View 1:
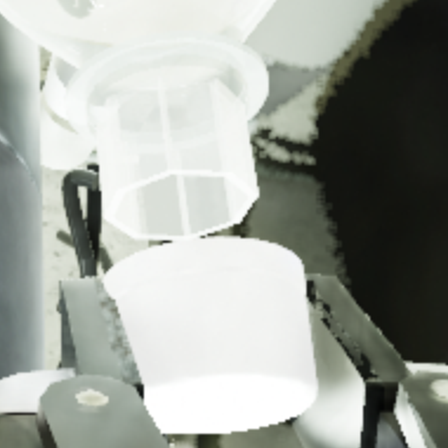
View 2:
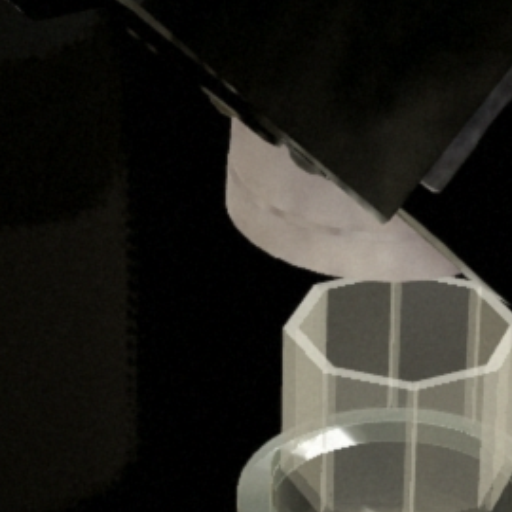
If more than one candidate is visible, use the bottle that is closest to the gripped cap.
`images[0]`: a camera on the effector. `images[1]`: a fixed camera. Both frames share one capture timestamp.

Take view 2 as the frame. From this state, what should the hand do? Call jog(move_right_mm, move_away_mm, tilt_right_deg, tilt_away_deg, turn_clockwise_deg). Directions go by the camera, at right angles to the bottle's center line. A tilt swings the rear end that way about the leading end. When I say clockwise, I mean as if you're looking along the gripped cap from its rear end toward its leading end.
jog(3.1, 0.9, -2, 0, 0)
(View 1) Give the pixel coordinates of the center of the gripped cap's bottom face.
x=201, y=278
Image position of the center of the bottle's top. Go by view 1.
x=180, y=207
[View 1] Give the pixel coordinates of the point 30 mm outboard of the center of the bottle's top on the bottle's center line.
x=204, y=391
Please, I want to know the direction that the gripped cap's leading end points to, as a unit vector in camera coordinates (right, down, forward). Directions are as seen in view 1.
[-0.02, -0.90, 0.43]
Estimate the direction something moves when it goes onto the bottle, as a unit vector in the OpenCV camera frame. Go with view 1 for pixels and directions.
[-0.05, -0.89, 0.46]
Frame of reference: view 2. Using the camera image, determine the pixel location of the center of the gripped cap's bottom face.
x=377, y=208
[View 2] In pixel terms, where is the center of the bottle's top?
x=405, y=326
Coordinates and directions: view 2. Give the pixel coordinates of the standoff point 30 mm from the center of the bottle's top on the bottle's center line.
x=414, y=52
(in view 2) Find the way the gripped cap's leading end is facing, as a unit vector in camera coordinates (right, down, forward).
[-0.09, 0.86, 0.51]
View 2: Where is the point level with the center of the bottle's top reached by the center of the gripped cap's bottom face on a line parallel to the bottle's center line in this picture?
x=373, y=329
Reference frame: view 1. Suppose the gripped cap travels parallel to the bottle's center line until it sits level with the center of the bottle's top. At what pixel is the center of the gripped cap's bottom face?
x=190, y=197
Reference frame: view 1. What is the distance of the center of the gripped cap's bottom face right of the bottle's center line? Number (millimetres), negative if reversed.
+1.7
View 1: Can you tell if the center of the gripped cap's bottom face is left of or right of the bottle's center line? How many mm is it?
right, 1.7 mm
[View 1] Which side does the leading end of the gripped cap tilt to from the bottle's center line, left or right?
right
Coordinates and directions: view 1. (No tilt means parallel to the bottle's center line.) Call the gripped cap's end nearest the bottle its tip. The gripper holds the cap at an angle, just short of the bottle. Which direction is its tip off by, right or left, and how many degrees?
Right, 2 degrees
